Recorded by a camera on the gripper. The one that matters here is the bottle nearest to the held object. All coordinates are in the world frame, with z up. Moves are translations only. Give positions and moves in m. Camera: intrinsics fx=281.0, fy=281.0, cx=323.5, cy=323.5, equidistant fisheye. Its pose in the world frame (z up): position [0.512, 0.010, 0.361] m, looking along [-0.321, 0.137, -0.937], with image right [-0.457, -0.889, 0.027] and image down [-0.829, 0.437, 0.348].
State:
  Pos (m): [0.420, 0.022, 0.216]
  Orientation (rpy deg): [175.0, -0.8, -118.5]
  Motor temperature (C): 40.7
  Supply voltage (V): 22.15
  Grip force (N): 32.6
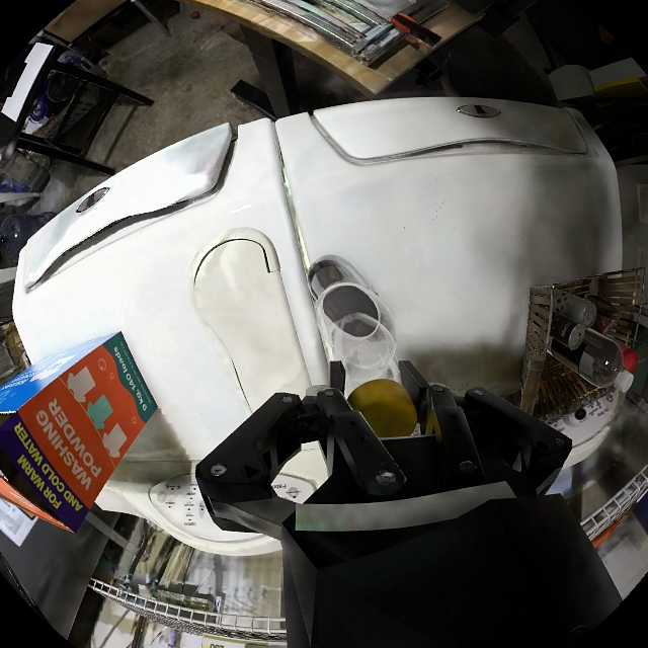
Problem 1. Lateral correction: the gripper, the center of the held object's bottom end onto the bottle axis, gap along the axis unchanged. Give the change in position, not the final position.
[0.008, -0.004, 0.000]
